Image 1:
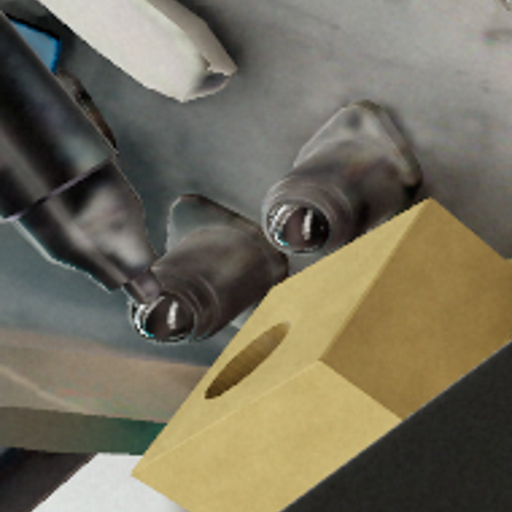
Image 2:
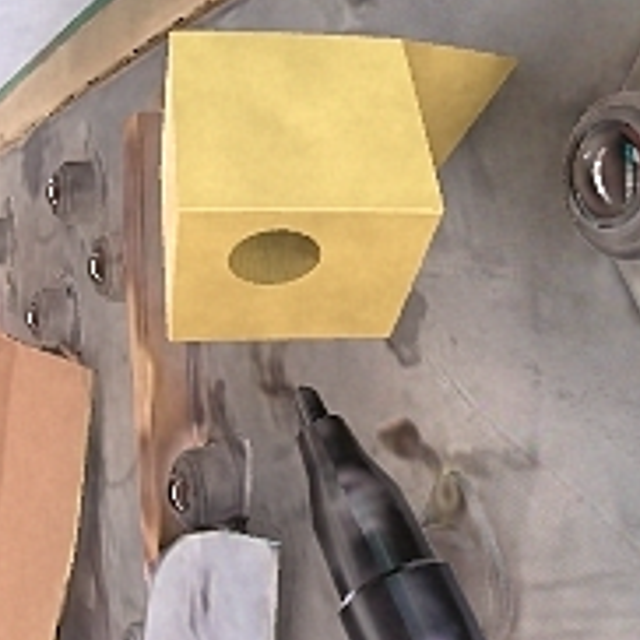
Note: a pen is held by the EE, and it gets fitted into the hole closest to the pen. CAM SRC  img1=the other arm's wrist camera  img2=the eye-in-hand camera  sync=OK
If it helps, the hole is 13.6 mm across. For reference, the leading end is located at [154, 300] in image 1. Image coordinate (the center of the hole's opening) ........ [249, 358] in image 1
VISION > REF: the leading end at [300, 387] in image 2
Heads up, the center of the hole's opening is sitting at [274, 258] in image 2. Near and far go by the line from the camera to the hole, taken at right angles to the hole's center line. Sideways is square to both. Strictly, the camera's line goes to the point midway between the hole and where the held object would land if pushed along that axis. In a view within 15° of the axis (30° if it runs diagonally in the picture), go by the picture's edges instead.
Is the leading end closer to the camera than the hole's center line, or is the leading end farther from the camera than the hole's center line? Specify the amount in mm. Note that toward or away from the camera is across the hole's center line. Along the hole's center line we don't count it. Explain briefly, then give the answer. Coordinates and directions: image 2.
Image 2: leading end at [300, 387], hole at [274, 258]
Image 1: leading end at [154, 300], hole at [249, 358]
Let g be the gap along the axis, d the offset away from image 2's camera, and s the offset to the right in image 2
s ≈ 1.4 mm
In image 2 it looks 17.5 mm out along the axis: 0.81 g + 0.58 d = 17.5
In image 1 it looks 22.1 mm out along the axis: 0.93 g - 0.22 d + 0.3 s = 22.1
Solving: g = 22.9 mm, d = -1.8 mm
Answer: 1.8 mm closer
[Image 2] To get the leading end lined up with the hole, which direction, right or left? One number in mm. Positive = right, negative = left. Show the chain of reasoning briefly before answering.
Leading end at [300, 387], hole at [274, 258]
Gap along the axis ≈ 22.9 mm
Pushed straight in, it lands at [283, 249]
Its miss has a component of 9.6 px right
Scale that way ≈ 6.89 px/mm
Offset = 9.6 / 6.89 = 1.4 mm
Answer: -1.4
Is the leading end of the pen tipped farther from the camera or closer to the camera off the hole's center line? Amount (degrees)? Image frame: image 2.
1 deg farther
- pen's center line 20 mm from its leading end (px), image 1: [93, 226]
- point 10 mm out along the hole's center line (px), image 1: [212, 333]
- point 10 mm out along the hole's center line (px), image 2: [281, 315]
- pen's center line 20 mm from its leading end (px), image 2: [360, 517]
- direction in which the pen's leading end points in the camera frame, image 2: [-0.39, -0.82, 0.42]
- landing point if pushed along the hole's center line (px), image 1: [241, 360]
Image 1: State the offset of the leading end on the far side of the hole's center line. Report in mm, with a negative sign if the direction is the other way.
2.3
